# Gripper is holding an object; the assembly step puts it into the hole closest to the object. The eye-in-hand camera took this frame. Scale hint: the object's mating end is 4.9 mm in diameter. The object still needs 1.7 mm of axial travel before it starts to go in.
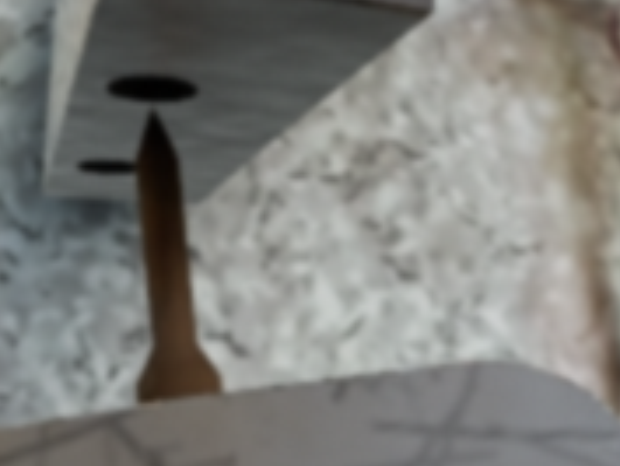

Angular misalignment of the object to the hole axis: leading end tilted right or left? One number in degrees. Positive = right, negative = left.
-8
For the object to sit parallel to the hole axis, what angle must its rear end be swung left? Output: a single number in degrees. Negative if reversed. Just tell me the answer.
8
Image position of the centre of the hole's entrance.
(152, 89)
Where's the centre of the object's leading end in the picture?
(151, 102)
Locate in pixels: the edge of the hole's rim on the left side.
(105, 87)
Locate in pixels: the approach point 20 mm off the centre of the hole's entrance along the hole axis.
(143, 260)
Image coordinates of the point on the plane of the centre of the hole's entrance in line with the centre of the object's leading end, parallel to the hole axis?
(152, 88)
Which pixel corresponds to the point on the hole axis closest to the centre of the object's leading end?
(151, 103)
